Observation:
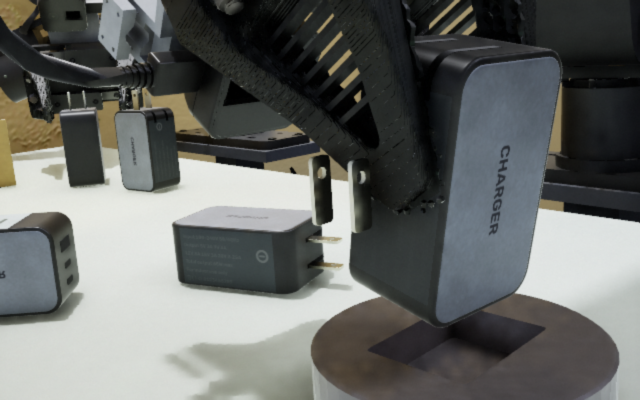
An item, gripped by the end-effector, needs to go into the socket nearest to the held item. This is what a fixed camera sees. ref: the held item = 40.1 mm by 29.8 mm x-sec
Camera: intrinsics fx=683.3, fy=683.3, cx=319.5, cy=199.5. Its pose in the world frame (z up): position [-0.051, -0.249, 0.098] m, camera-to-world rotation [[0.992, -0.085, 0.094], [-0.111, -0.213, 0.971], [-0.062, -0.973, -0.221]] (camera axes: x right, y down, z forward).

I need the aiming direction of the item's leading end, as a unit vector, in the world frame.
[-0.09, 0.16, -0.98]
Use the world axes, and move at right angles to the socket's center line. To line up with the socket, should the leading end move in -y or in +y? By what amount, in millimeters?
+y, 5.0 mm
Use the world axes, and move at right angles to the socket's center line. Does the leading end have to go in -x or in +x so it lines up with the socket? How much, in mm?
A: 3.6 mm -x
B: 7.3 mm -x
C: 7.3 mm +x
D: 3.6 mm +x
C
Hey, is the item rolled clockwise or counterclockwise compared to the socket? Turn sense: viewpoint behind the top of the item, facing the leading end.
Clockwise
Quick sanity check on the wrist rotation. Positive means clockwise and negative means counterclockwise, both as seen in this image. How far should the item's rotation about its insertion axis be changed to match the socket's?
-5.7°
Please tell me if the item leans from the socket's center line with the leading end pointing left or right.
Left
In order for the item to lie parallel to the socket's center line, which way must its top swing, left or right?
Left
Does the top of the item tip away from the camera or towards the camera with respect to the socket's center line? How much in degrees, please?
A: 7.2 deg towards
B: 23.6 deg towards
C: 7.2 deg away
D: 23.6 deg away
A
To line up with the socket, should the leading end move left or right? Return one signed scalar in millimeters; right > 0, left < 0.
5.6
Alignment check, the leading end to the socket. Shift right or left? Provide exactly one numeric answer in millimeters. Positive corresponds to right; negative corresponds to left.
5.6
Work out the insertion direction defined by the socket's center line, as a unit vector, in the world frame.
[0.00, 0.00, -1.00]
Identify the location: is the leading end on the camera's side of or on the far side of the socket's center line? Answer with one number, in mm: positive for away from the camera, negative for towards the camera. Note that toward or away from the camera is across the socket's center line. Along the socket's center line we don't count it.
-6.9
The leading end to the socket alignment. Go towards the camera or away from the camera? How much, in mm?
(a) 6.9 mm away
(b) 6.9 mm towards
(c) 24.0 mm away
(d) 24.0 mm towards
a
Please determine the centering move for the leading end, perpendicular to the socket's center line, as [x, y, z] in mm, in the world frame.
[7.3, 5.0, 0.0]
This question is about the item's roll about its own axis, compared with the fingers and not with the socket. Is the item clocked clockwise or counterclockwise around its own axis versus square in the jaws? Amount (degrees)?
Clockwise, 1.1 deg
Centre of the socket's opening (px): (458, 338)
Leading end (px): (436, 290)
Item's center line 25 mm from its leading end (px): (447, 204)
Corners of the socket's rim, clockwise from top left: (365, 350), (452, 303), (547, 327), (465, 385)
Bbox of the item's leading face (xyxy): [354, 255, 518, 333]
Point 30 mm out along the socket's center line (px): (456, 237)
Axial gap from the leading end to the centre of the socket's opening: 17.3 mm
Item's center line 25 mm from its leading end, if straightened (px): (434, 200)
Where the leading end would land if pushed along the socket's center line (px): (438, 349)
